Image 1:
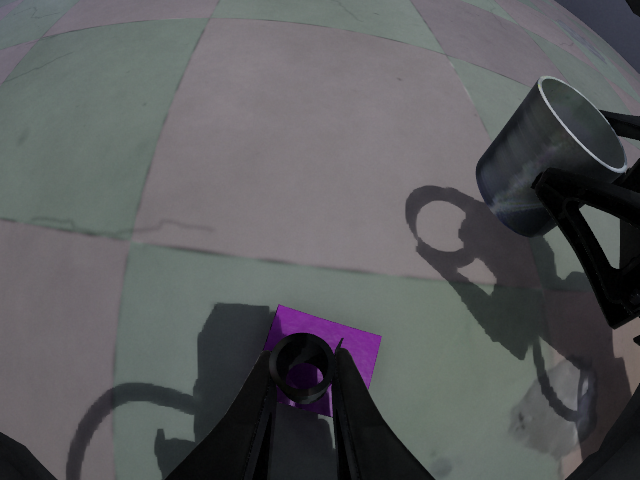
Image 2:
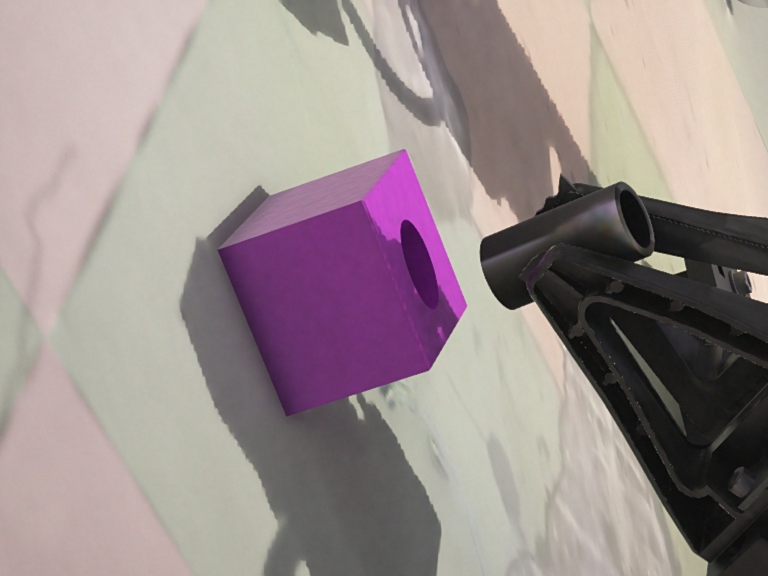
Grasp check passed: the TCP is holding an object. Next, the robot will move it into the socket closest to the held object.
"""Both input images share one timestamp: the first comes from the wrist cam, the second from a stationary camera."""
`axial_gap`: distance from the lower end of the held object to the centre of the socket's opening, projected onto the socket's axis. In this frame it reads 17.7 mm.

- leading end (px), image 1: (304, 380)
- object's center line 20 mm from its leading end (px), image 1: (303, 372)
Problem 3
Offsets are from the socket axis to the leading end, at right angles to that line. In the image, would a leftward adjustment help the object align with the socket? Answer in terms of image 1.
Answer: No
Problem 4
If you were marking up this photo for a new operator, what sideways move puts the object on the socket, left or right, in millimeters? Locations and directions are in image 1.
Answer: Right, 5 mm
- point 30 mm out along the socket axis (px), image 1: (323, 363)
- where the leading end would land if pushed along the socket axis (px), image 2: (428, 297)
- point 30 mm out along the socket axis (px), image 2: (539, 224)
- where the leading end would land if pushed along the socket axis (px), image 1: (301, 381)
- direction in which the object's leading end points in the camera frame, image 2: [-0.84, 0.34, 0.43]
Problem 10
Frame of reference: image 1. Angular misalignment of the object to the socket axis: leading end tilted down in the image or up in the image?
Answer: down
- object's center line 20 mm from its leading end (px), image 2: (574, 243)
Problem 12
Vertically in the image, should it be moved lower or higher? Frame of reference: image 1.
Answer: Higher
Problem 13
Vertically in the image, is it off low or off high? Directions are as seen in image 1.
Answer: Low
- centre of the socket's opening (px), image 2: (419, 264)
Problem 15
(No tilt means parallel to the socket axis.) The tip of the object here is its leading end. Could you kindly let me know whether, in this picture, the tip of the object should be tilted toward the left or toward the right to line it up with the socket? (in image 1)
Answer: The tip should be tilted toward the left.
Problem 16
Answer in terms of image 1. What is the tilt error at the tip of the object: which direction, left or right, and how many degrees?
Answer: Right, 6°
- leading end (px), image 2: (499, 273)
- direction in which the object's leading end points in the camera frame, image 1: [-0.03, 0.54, 0.84]
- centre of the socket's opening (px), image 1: (313, 367)
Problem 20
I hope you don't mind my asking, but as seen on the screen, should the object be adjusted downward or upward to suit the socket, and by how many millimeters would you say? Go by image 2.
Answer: Upward, 8 mm
